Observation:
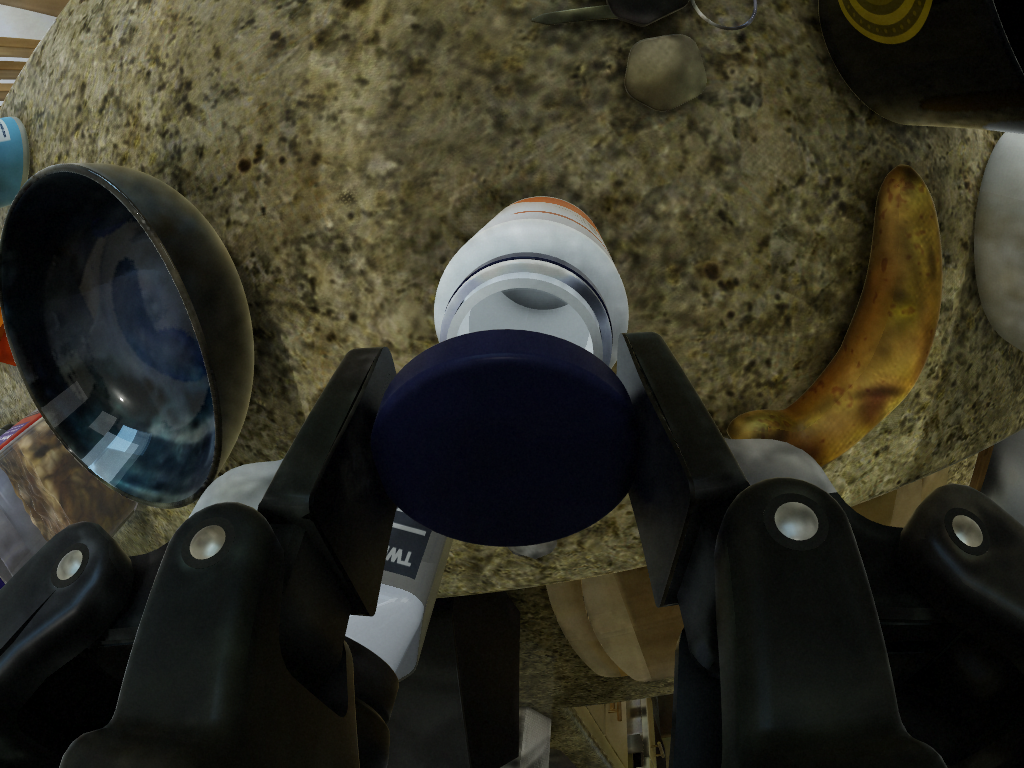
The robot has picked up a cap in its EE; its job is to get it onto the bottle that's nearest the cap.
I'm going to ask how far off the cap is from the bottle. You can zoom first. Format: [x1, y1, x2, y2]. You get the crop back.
[310, 140, 730, 560]
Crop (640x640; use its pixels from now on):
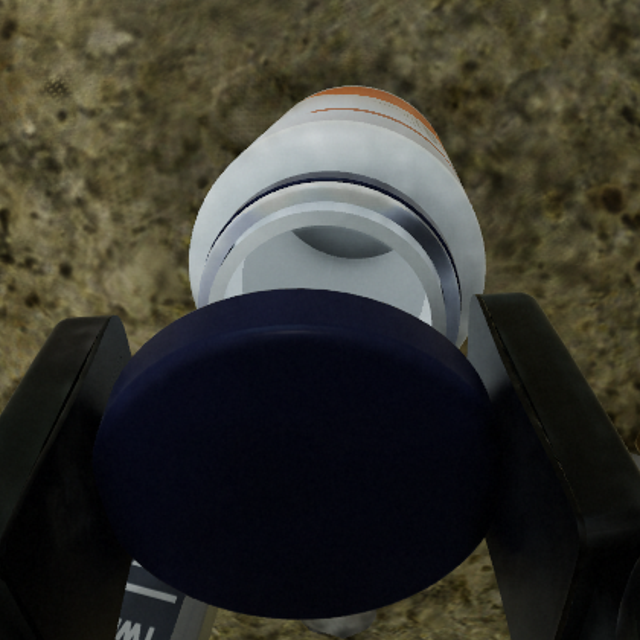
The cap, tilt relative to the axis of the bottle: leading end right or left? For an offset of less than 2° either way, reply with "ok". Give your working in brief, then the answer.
Leading end at (299, 459)
10 mm back along its center line: (298, 537)
If it were straight, that would be at (286, 524)
The difference has a component of 14.8 px right
At about 11.52 px/mm, that's 14.8 / 11.52 = 1.3 mm
Its tail end leans asin(1.3 / 10) = 7° that way, so its leading end points left
Answer: Left
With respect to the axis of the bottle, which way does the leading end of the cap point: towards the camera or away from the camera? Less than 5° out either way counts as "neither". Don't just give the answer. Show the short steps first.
Leading end at (299, 459)
10 mm back along its center line: (298, 537)
If it were straight, that would be at (286, 524)
The difference has a component of 12.0 px away from the camera
At about 8.65 px/mm, that's 12.0 / 8.65 = 1.4 mm
Its tail end leans asin(1.4 / 10) = 8° that way, so its leading end points towards the camera
Answer: Towards
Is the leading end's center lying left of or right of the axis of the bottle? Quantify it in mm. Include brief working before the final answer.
Leading end at (299, 459), bottle at (325, 327)
Gap along the axis ≈ 31.6 mm
Pushed straight on, it lands at (325, 327)
Its miss has a component of 0.3 px left
Scale that way ≈ 7.33 px/mm
Offset = 0.3 / 7.33 = 0.0 mm
Answer: 0.0 mm
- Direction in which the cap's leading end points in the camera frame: [-0.01, -0.60, 0.80]
